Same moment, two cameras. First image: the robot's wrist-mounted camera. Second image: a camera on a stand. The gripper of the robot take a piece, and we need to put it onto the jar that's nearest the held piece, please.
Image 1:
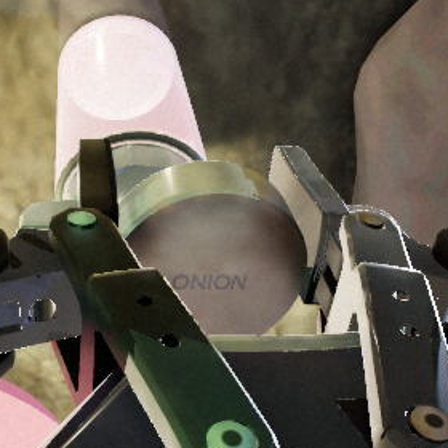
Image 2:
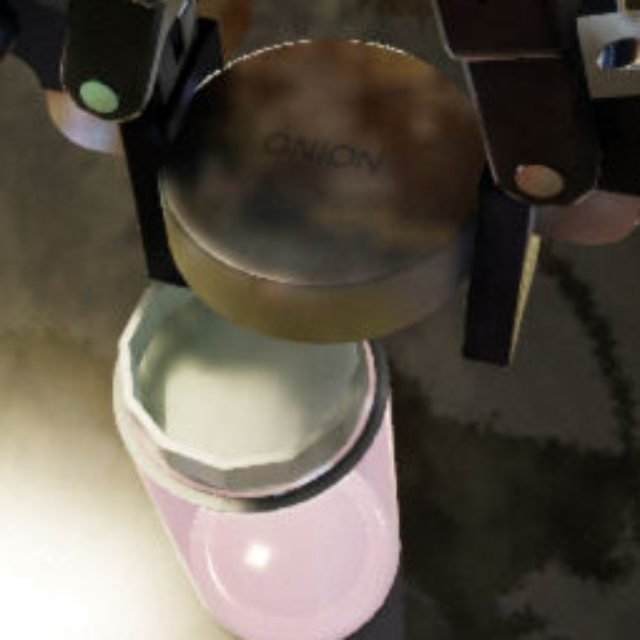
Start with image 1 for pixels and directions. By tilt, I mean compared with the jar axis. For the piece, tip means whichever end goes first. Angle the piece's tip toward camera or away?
toward
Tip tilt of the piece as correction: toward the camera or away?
As correction, the tip should be tilted 6° toward the camera.
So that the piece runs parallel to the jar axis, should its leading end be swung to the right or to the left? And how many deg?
2° right
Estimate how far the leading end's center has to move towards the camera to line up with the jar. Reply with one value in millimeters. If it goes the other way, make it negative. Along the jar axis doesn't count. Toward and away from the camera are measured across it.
-10
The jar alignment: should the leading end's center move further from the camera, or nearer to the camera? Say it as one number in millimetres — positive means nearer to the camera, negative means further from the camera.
-10
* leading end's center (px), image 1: [198, 246]
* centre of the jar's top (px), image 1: [138, 224]
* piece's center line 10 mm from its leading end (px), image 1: [206, 273]
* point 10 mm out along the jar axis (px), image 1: [141, 250]
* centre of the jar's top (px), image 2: [241, 352]
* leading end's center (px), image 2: [324, 213]
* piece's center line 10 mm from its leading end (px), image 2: [322, 166]
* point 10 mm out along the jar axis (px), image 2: [233, 321]
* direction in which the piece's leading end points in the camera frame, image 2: [0.14, 0.60, 0.78]
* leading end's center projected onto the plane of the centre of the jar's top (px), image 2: [334, 294]
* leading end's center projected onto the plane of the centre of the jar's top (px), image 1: [185, 184]
